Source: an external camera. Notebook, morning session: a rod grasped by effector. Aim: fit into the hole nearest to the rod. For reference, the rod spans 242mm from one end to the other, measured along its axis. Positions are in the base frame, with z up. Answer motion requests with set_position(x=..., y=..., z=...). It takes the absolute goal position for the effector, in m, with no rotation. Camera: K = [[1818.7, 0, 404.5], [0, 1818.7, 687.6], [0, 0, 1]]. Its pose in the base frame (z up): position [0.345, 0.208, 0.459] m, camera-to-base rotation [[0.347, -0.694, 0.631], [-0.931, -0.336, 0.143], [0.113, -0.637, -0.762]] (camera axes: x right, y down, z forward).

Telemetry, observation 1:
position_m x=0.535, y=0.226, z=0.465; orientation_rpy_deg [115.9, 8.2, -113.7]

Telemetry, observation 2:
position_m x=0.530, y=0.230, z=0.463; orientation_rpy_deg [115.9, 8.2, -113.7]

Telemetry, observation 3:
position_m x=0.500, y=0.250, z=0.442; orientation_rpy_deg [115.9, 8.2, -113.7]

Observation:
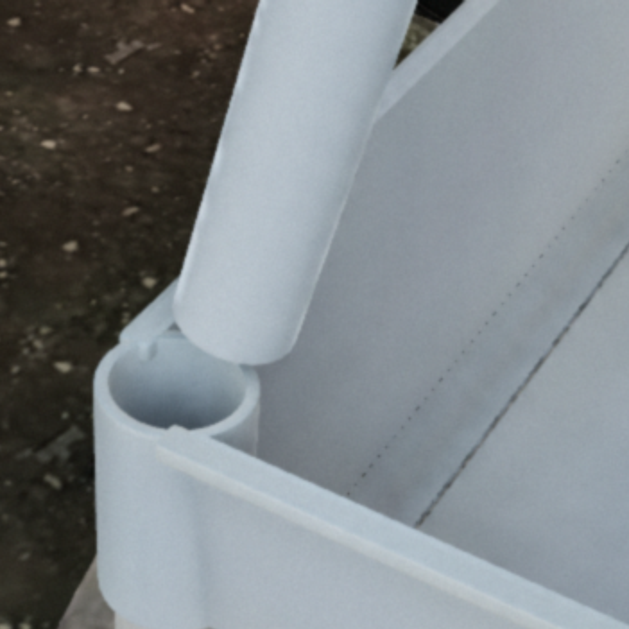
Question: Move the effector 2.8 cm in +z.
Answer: set_position(x=0.500, y=0.250, z=0.470)
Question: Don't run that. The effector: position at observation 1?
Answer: x=0.535, y=0.226, z=0.465
